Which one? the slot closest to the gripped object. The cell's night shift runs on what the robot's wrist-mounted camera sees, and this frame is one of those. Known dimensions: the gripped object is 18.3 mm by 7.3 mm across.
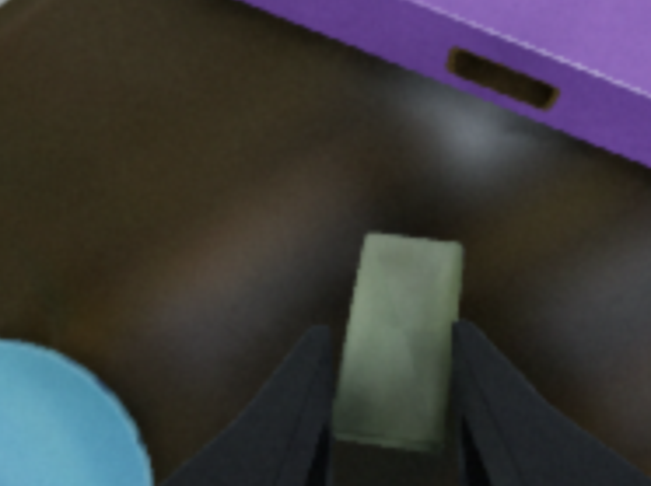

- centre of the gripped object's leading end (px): (414,244)
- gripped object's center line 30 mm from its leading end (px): (391,405)
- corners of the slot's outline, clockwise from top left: (457,48), (556,88), (543,109), (449,71)
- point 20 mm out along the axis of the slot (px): (466,167)
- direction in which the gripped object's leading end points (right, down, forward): [0.14, -0.85, 0.51]
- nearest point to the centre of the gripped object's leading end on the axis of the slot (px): (434,246)
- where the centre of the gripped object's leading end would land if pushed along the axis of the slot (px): (481,83)
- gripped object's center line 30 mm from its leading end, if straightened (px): (350,399)
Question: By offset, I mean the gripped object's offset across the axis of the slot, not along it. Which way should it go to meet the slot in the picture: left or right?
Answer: Right
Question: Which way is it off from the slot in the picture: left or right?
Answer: Left
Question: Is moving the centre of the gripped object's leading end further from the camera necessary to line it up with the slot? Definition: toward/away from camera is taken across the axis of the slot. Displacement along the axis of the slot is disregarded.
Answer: no
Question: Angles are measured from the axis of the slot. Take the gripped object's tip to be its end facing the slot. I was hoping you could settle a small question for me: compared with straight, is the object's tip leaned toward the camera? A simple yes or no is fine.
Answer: No
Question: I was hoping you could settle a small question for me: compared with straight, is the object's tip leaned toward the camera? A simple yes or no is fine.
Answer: No
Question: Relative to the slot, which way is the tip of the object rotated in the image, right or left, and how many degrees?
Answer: Left, 13 degrees
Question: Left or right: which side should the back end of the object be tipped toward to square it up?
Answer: Left
